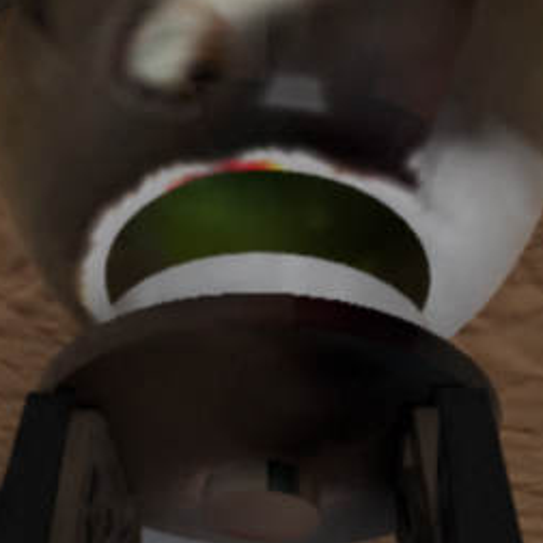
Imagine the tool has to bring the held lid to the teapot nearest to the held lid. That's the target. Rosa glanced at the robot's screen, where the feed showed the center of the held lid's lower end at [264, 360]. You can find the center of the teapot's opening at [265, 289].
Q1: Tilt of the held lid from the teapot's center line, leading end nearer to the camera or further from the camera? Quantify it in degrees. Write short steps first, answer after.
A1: If it were straight, the held lid would be seen about 54° from end-on
It's seen about 56° from end-on
Its tail end leans 56 - 54 = 2° further from the camera, so its leading end points nearer to the camera
Answer: 2° nearer
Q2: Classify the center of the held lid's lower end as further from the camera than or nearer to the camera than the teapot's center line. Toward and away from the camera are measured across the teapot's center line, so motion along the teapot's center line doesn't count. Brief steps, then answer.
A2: Leading end at [264, 360], teapot at [265, 289]
Gap along the axis ≈ 15.7 mm
Pushed straight in, it lands at [266, 252]
Its miss has a component of 37.6 px nearer to the camera
Scale that way ≈ 5.56 px/mm
Offset = 37.6 / 5.56 = 6.8 mm
Answer: nearer
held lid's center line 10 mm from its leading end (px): [262, 445]
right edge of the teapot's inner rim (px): [430, 292]
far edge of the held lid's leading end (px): [263, 442]
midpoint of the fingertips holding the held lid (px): [261, 470]
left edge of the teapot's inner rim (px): [104, 287]
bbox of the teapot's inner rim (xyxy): [104, 168, 429, 383]
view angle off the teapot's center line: 49°
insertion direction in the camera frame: [0.06, -0.73, 0.68]
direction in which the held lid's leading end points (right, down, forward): [0.07, -0.76, 0.65]
